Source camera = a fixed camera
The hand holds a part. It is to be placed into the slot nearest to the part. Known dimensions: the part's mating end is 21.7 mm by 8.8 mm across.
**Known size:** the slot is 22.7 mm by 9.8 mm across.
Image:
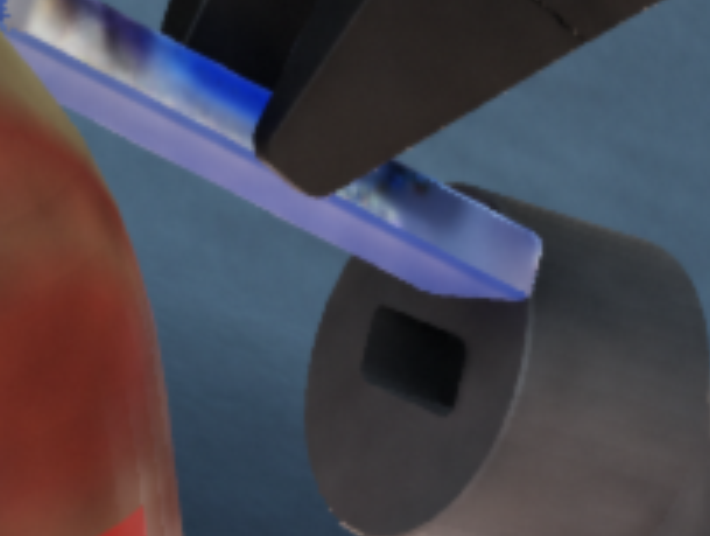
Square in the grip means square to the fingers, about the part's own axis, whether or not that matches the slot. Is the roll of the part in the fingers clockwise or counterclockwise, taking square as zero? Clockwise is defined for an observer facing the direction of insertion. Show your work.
Across its leading end, its midline runs from x=479, y=301 to x=502, y=235
Square in the fingers, that would run from x=475, y=300 to x=506, y=236
So it's rolled about 11° counterclockwise
Answer: counterclockwise
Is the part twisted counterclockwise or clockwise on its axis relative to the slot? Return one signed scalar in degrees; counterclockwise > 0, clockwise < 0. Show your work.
Across its leading end, its midline runs from x=479, y=301 to x=502, y=235
Matched to the slot, that would run from x=475, y=300 to x=506, y=236
So it's rolled about 11° counterclockwise
Answer: 11
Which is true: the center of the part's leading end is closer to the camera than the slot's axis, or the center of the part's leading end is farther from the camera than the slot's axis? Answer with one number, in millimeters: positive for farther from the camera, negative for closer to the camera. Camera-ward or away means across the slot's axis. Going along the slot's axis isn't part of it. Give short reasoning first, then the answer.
Leading end at x=491, y=268, slot at x=413, y=360
Gap along the axis ≈ 2.1 mm
Pushed straight in, it lands at x=504, y=272
Its miss has a component of 62.6 px closer to the camera
Scale that way ≈ 4.75 px/mm
Offset = 62.6 / 4.75 = 13.2 mm
Answer: -13.2
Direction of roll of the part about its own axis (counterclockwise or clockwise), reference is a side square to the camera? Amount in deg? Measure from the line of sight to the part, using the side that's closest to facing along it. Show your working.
Across its leading end, its midline runs from x=479, y=301 to x=502, y=235
Square to the camera, that would run from x=474, y=299 to x=507, y=236
So it's rolled about 14° counterclockwise
Answer: counterclockwise, 14 deg
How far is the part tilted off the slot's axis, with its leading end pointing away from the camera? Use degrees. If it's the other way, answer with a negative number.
1
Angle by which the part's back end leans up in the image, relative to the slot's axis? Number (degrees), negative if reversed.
9
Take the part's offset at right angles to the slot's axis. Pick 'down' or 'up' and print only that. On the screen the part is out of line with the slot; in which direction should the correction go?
down
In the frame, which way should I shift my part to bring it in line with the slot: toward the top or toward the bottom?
bottom
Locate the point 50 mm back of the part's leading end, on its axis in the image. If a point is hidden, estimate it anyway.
x=178, y=104
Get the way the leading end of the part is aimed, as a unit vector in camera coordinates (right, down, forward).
[0.76, 0.37, 0.53]
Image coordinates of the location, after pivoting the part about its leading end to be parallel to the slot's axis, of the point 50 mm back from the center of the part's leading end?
x=152, y=164
